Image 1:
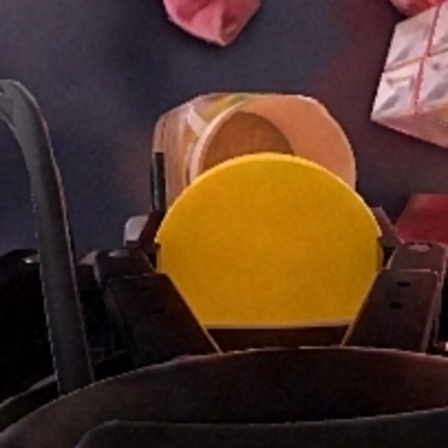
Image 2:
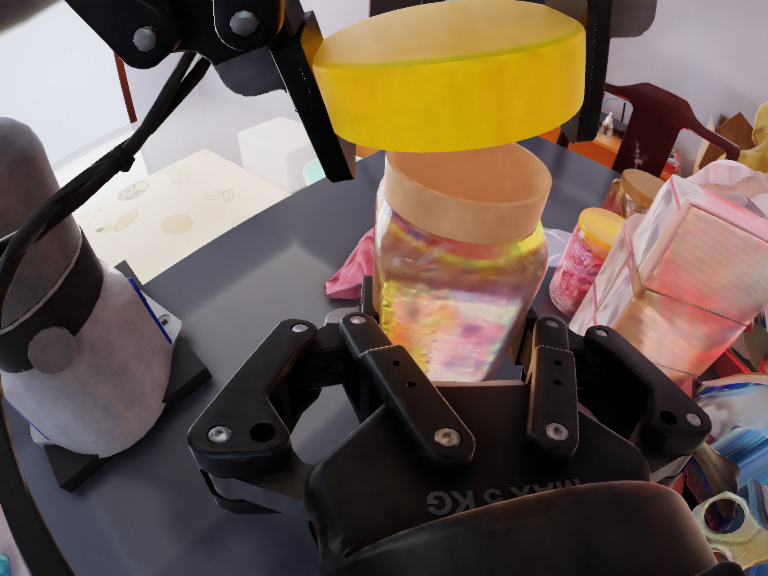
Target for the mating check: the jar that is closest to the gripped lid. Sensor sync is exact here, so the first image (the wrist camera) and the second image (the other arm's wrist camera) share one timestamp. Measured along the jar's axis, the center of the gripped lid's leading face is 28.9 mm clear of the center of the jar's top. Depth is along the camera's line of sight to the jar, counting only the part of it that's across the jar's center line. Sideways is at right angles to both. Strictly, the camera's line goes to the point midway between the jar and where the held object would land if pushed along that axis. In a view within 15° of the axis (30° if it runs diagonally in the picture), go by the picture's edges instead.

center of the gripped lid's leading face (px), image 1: (267, 259)

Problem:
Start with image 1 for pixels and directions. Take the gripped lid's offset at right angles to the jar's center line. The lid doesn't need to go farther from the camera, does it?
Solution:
Yes, it does.

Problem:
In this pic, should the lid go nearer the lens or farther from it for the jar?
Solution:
Farther
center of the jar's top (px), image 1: (279, 176)
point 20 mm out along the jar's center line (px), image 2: (480, 99)
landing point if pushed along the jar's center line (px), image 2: (438, 190)

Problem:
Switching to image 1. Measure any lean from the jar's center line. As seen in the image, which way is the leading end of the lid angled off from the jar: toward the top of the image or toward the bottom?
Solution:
top
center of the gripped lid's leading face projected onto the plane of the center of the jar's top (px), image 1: (241, 245)
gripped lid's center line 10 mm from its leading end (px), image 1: (268, 268)

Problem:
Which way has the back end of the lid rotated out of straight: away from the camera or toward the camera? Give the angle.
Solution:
Toward the camera, 13°

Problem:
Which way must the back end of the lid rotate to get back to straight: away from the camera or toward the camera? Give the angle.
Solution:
Away from the camera, 13°
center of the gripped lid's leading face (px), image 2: (452, 86)
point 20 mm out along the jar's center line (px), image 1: (301, 178)
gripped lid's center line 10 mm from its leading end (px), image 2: (446, 45)

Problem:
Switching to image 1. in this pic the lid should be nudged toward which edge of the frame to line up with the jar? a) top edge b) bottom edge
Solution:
a

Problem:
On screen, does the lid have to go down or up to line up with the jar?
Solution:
Up
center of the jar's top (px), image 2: (470, 158)

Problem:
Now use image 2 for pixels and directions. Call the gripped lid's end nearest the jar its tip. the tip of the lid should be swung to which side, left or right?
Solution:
left

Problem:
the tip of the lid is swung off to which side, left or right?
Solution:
right
